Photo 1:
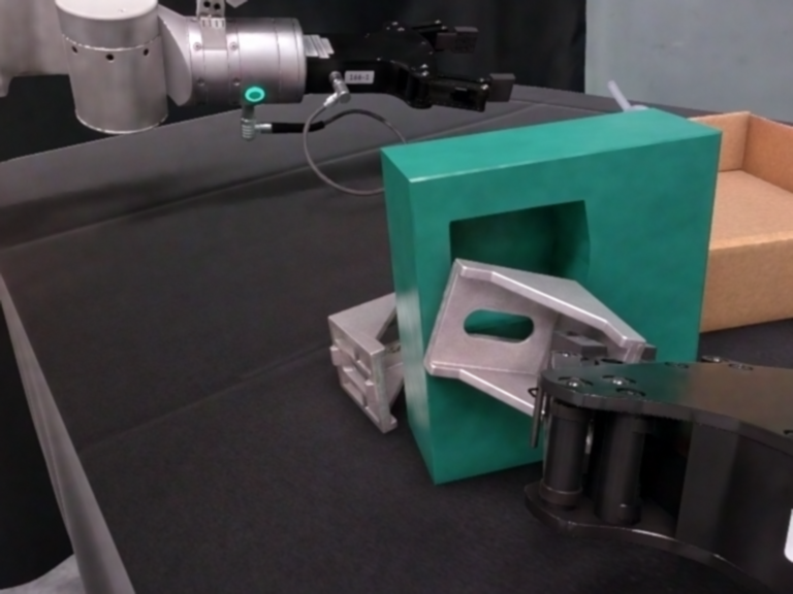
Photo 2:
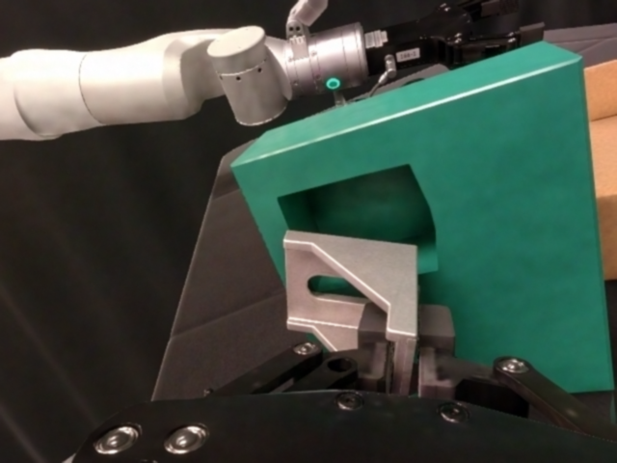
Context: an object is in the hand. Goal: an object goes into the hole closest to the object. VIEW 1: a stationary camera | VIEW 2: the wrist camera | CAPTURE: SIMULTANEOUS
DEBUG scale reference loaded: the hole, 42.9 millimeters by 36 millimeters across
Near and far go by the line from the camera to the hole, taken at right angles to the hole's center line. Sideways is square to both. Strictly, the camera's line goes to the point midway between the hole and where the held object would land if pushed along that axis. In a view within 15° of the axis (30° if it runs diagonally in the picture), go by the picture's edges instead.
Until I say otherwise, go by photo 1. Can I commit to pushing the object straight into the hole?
Not yet. Roll the object 20° anticlockwise, as seen from its back end. Shift the object 15.2 mm to the right and 7.9 mm toward the viewer. Then guide it straight in.

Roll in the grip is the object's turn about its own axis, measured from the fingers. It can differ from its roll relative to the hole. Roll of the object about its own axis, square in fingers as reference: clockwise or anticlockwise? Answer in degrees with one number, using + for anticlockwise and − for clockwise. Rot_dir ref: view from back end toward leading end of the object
-5
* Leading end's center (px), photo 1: [498, 318]
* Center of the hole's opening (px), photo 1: [522, 267]
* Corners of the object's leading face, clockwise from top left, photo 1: [447, 298], [555, 314], [547, 337], [439, 322]
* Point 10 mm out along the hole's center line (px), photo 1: [535, 280]
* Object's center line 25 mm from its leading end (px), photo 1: [531, 360]
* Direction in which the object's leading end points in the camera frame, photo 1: [-0.22, -0.42, 0.88]
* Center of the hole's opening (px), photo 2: [360, 233]
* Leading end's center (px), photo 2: [351, 279]
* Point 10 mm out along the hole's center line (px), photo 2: [356, 250]
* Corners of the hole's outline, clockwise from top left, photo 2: [275, 197], [417, 159], [446, 269], [315, 292]
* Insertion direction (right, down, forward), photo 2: [0.22, -0.47, 0.85]
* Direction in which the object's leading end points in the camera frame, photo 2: [0.22, -0.48, 0.85]
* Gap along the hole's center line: 0.5 mm
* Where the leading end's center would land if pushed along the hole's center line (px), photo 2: [351, 278]
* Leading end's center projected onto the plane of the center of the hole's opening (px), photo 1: [498, 317]

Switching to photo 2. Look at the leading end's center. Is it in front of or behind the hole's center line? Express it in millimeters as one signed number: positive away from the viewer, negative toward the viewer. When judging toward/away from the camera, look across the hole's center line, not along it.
17.1
